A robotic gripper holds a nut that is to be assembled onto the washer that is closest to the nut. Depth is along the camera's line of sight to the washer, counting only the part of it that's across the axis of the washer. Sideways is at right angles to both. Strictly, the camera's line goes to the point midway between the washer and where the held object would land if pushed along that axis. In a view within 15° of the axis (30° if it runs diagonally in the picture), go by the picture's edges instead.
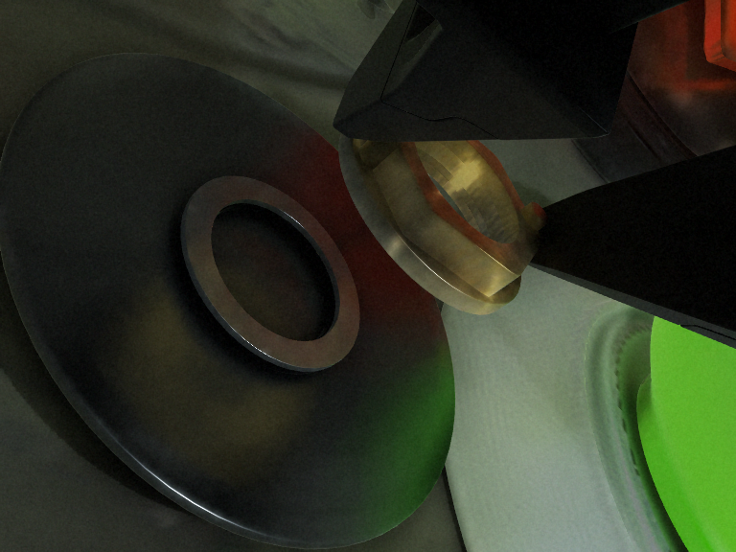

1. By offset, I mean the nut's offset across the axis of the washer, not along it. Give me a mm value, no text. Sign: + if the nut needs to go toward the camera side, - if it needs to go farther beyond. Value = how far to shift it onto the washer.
9

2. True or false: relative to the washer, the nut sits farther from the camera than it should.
True

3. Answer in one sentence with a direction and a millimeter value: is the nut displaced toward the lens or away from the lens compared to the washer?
It is displaced 9 mm away from the lens.

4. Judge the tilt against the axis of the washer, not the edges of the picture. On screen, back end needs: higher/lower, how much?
Lower, 3°

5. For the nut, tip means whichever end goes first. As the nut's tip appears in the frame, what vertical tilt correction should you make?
Tip tilted up

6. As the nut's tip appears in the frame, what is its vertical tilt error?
Tip tilted down

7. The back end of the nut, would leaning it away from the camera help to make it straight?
No

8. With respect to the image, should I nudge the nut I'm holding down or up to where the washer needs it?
up

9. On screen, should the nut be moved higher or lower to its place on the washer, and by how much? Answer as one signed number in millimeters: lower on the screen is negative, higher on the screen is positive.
+9 mm

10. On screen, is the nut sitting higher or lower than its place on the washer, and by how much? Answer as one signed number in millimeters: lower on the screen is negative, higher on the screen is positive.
-9 mm
